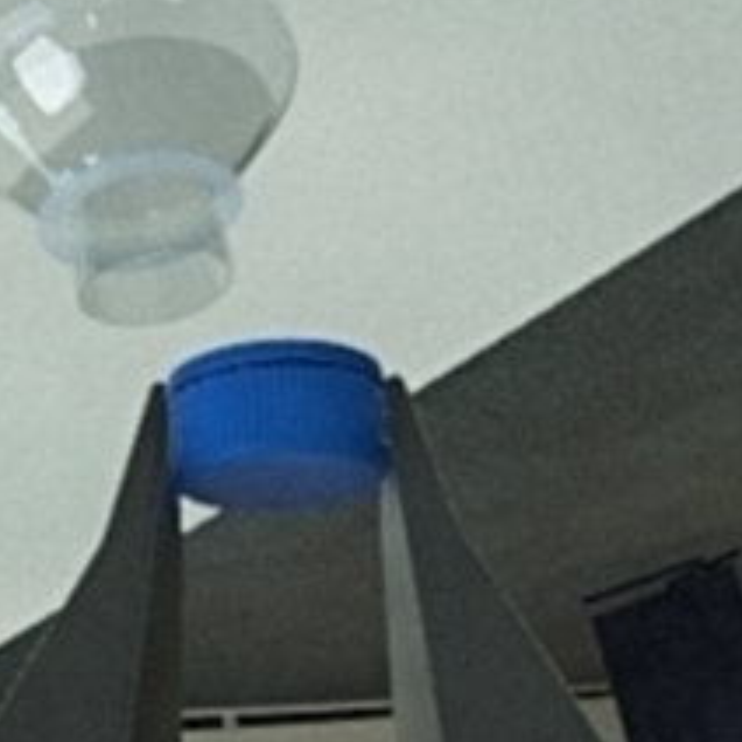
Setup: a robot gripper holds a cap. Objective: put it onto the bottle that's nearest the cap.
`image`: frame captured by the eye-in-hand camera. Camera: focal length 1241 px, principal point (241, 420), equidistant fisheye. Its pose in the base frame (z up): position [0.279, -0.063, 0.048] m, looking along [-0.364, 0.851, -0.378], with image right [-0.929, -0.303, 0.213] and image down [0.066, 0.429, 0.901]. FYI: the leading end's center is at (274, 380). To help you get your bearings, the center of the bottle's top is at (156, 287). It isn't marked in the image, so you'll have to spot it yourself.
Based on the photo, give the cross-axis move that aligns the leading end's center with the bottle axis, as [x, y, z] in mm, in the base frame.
[11.3, 7.6, 0.0]
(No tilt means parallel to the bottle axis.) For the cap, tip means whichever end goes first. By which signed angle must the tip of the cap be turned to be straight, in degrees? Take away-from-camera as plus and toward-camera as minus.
+3°
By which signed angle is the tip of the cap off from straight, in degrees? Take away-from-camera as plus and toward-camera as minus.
-3°
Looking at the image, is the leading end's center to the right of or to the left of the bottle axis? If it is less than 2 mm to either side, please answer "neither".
right
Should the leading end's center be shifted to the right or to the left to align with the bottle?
left
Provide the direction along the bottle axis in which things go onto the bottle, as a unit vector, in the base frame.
[0.00, 0.00, -1.00]
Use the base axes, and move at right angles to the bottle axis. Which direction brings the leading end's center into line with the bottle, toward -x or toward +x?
+x
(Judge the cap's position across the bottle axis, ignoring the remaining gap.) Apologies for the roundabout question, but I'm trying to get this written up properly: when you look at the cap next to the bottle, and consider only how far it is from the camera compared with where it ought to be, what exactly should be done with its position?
Move it farther from the camera
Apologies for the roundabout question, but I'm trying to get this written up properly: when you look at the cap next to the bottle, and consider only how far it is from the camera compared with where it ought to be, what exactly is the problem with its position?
It's too close to the camera
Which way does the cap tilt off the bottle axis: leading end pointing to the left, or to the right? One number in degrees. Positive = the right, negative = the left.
10
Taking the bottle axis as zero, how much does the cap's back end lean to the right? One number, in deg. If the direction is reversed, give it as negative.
-10
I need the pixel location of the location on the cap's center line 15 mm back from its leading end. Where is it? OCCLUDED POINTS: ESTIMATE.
(281, 484)
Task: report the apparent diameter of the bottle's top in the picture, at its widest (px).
162 px
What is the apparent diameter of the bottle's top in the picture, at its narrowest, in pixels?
78 px
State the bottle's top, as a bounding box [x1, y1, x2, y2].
[77, 243, 235, 327]
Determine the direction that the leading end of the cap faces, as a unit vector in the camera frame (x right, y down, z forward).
[-0.05, -0.94, 0.33]
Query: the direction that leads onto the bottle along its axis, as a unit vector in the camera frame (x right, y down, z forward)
[-0.21, -0.90, 0.38]
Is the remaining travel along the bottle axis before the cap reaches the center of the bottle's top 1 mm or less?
no
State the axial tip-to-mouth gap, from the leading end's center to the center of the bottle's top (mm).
19.9 mm
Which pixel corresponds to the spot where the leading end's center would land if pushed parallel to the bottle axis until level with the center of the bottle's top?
(243, 258)
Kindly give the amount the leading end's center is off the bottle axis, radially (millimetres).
13.6 mm
